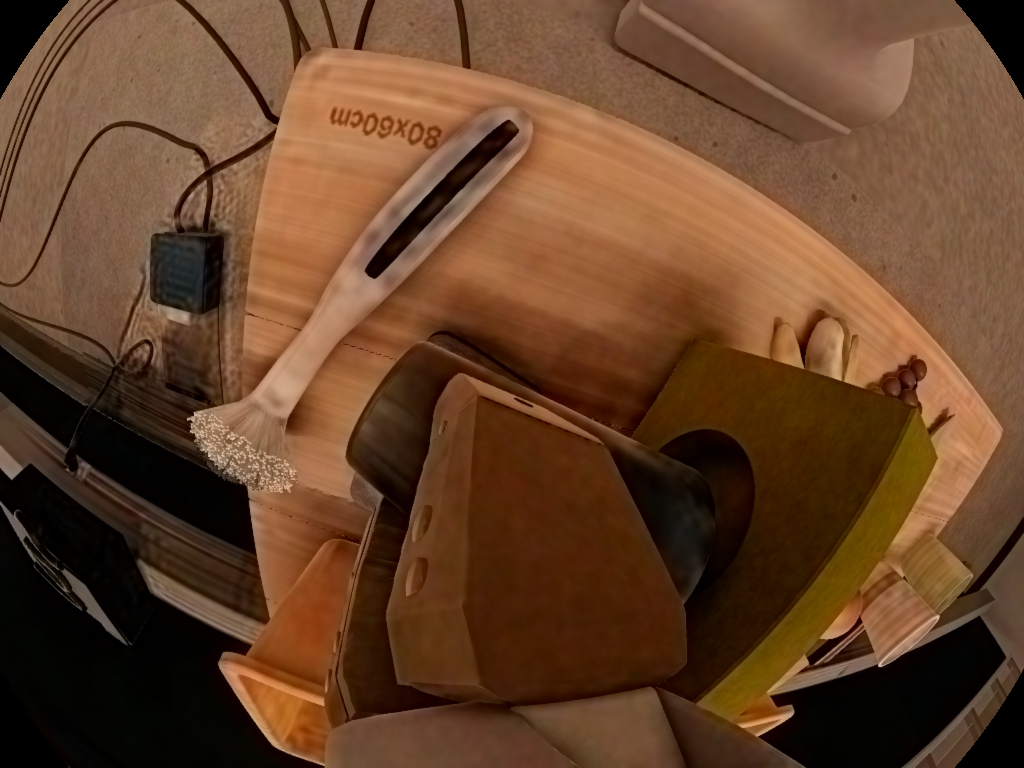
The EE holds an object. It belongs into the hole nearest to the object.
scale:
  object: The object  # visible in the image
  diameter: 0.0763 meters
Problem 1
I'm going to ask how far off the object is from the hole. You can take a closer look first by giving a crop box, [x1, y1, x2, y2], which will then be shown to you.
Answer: [340, 168, 940, 768]
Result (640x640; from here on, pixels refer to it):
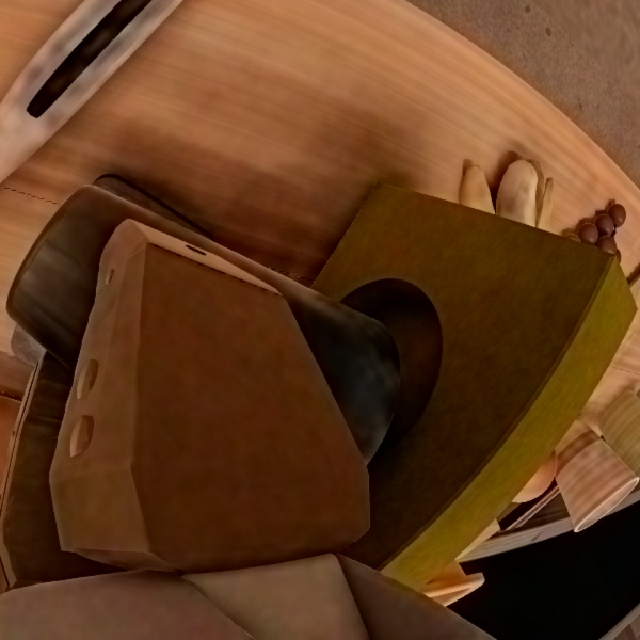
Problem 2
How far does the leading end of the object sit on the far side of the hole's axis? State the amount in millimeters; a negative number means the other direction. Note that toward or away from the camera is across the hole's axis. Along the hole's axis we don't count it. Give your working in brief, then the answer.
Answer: Leading end at (319, 411), hole at (357, 368)
Gap along the axis ≈ 11.7 mm
Pushed straight in, it lands at (341, 419)
Its miss has a component of 8.6 px to the near side
Scale that way ≈ 1.77 px/mm
Offset = 8.6 / 1.77 = 4.9 mm
Answer: -4.9
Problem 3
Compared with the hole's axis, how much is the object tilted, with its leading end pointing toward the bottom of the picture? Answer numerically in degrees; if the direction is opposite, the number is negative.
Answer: +3
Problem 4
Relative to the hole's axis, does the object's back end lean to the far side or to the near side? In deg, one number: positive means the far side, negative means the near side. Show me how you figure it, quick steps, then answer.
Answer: If it were straight, the object would be seen about 50° from end-on
It's seen about 57° from end-on
Its back end leans 57 - 50 = 7° to the far side, so its leading end points to the near side
Answer: +7
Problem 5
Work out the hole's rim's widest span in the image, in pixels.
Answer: 202
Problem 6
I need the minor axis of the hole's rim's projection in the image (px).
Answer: 134
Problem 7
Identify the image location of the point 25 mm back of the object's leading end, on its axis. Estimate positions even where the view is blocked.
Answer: (263, 381)
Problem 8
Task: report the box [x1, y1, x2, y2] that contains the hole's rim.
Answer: [289, 278, 442, 467]
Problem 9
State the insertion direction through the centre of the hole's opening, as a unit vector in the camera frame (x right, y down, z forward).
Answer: [0.84, 0.49, 0.23]
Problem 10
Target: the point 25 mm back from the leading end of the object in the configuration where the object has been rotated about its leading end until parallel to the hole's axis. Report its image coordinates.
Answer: (265, 388)
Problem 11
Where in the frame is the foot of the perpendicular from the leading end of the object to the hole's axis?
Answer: (336, 357)
